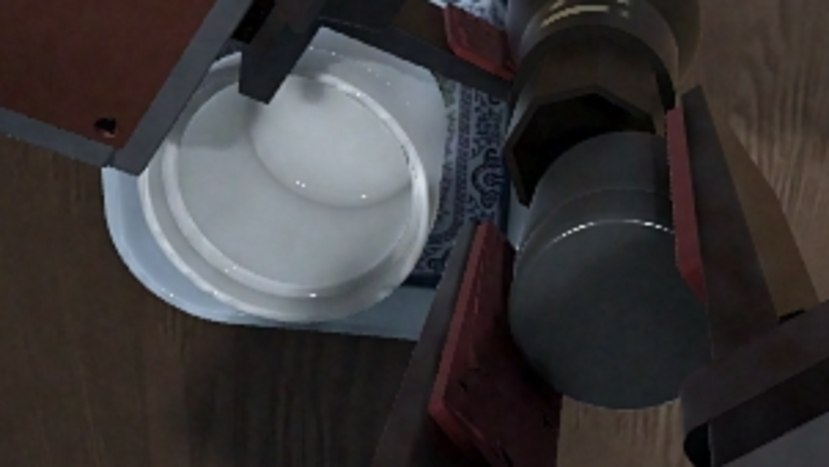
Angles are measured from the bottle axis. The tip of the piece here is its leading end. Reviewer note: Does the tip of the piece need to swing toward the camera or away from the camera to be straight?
The tip needs to swing 2° toward the camera.
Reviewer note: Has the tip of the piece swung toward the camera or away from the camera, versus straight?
The tip has swung 2° away from the camera.
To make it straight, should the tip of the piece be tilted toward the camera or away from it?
The tip should be tilted 2° toward the camera.
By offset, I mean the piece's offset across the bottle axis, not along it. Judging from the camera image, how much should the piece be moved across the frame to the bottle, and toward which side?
8.0 mm toward the left
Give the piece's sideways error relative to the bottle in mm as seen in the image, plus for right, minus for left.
+8.0 mm
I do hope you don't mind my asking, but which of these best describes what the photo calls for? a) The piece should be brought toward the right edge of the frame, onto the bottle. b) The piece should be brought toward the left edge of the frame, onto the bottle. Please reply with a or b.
b
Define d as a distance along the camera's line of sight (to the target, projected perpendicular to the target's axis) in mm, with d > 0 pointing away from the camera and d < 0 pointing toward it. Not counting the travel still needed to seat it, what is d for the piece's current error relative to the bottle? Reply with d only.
7.5
